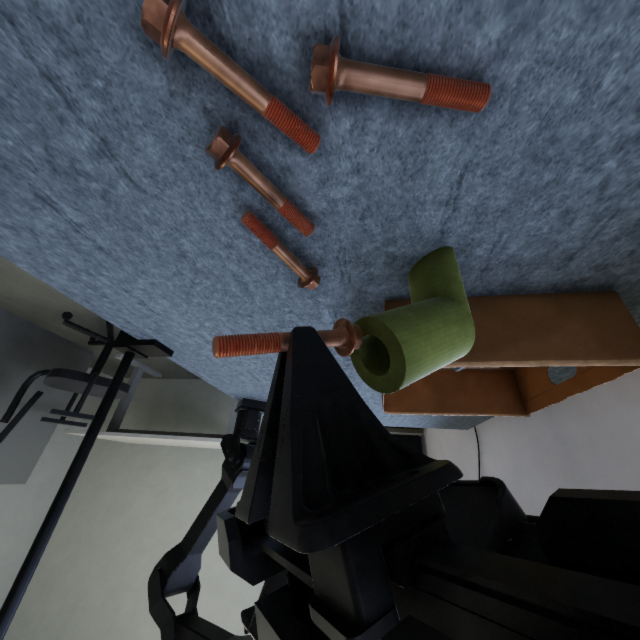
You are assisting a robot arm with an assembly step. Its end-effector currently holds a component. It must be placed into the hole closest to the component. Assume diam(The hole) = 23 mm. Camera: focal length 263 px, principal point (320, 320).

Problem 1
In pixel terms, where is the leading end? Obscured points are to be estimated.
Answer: (355, 336)
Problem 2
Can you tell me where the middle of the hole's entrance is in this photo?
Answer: (373, 355)
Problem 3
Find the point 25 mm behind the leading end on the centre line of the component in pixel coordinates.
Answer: (316, 339)
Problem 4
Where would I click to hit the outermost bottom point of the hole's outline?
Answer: (381, 376)
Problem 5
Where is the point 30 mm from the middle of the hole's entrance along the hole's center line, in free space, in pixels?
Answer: (328, 373)
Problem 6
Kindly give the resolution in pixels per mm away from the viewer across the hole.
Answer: 1.2
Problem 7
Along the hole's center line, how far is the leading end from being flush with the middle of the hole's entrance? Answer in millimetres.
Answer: 4 mm
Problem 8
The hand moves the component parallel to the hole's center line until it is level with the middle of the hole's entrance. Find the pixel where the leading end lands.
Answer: (361, 334)
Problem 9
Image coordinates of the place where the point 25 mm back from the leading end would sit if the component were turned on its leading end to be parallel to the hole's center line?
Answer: (318, 348)
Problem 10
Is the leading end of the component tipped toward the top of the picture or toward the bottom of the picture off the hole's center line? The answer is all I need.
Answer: down
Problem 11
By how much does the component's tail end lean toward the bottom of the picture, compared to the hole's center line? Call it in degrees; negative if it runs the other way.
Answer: -10
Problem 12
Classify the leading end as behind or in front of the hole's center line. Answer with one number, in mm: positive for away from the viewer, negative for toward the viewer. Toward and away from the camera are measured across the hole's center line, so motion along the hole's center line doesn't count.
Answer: 4
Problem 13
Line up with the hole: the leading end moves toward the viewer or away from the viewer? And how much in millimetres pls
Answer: 4 mm toward
